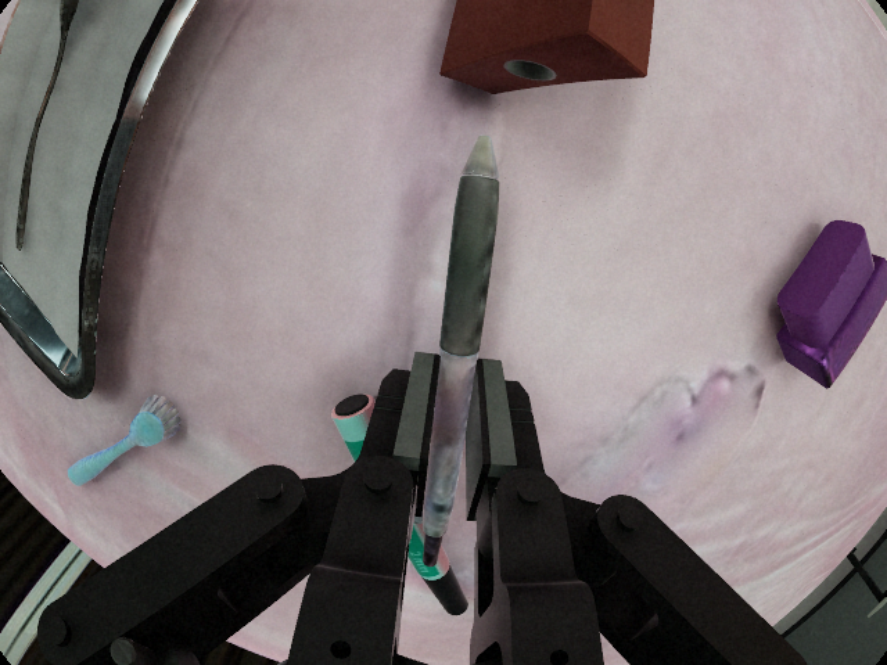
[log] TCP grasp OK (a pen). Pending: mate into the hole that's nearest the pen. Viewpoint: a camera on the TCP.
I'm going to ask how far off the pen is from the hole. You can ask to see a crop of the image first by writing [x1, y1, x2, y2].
[380, 0, 660, 280]
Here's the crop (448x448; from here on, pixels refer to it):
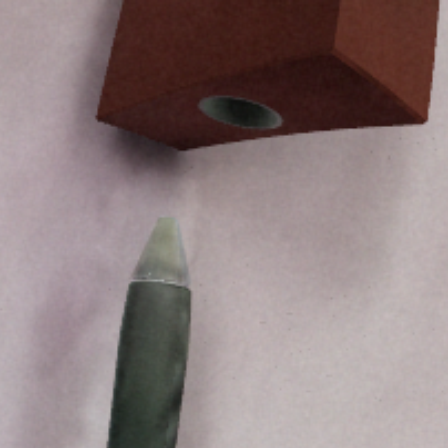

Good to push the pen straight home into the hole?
Not yet. Swing the pen's tail end 5° left, pivoting on its leading end. Shift the pen 7 mm right. Then guide it straight in.
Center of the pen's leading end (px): (168, 217)
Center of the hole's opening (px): (240, 113)
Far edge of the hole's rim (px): (236, 124)
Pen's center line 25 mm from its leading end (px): (149, 382)
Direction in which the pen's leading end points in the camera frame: [0.10, -0.94, -0.33]
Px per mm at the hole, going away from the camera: 2.3
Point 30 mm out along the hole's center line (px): (202, 298)
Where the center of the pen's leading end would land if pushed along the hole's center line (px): (191, 102)
